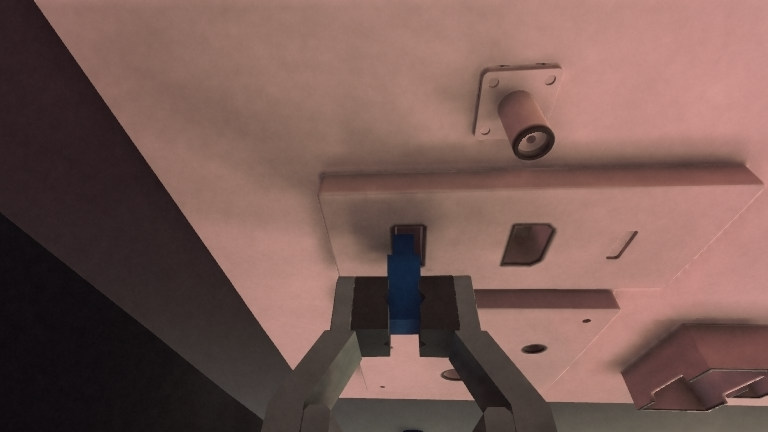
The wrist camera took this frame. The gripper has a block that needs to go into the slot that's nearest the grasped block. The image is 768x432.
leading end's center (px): [403, 251]
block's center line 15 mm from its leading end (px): [404, 292]
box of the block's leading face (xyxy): [392, 233, 413, 267]
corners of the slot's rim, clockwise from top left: [394, 227], [423, 226], [421, 265], [396, 265]
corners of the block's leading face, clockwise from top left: [392, 234], [413, 233], [413, 266], [395, 267]
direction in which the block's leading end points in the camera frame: [0.02, -0.74, 0.67]
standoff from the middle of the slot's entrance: 0.2 mm
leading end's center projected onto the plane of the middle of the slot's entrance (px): [403, 250]
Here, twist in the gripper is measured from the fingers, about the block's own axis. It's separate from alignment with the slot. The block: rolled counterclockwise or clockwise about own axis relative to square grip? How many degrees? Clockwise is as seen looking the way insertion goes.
1 degree counterclockwise
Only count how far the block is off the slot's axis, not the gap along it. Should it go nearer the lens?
Yes
